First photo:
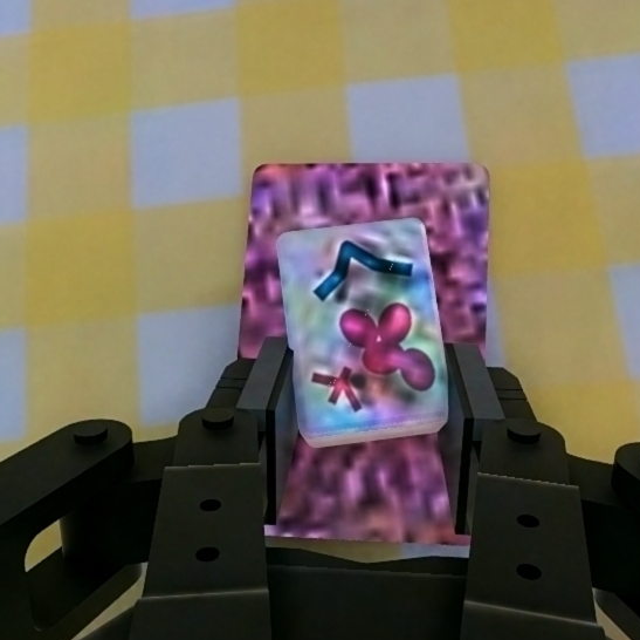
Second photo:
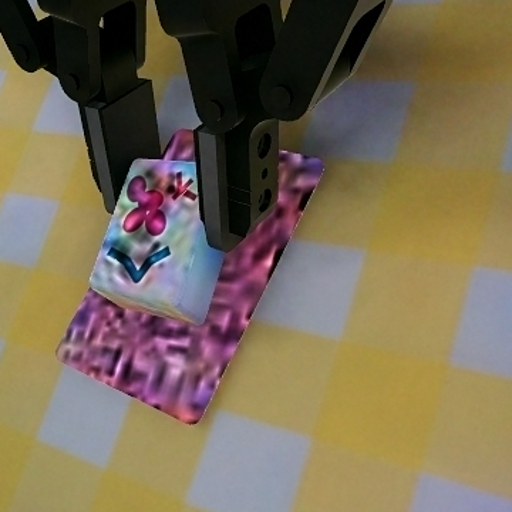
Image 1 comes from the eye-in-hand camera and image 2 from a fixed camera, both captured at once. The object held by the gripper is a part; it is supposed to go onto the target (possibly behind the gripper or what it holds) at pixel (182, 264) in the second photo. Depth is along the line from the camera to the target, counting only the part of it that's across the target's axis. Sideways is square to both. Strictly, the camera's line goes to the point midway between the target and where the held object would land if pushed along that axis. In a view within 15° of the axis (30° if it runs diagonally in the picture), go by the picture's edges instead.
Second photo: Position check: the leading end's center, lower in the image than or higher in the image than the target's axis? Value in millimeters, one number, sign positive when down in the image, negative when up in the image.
-2

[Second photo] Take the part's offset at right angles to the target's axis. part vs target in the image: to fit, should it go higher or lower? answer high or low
low

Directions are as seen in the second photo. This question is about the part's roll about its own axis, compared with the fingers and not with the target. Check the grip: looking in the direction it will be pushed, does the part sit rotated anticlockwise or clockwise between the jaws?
It sits rotated anticlockwise between the jaws.

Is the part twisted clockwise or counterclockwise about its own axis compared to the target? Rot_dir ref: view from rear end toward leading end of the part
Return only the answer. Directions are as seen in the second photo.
Counterclockwise

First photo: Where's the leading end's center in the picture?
[361, 345]

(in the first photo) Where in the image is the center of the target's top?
[362, 338]

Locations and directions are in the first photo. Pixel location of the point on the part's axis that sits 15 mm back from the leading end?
[361, 329]

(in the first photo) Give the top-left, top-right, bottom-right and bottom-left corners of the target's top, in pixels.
[253, 157], [489, 163], [490, 550], [220, 533]

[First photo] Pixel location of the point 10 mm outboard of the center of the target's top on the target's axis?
[362, 327]

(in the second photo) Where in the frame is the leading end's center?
[181, 253]

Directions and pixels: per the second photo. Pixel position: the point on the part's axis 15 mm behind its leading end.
[160, 233]

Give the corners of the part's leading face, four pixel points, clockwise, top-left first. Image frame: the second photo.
[161, 186], [247, 195], [204, 328], [118, 308]

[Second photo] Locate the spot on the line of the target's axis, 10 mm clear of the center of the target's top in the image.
[169, 251]

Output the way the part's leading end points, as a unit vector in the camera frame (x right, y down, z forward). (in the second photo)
[0.47, 0.32, 0.82]

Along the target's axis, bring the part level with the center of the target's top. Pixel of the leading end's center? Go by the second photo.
[186, 257]

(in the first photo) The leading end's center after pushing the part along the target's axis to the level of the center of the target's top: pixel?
[361, 348]
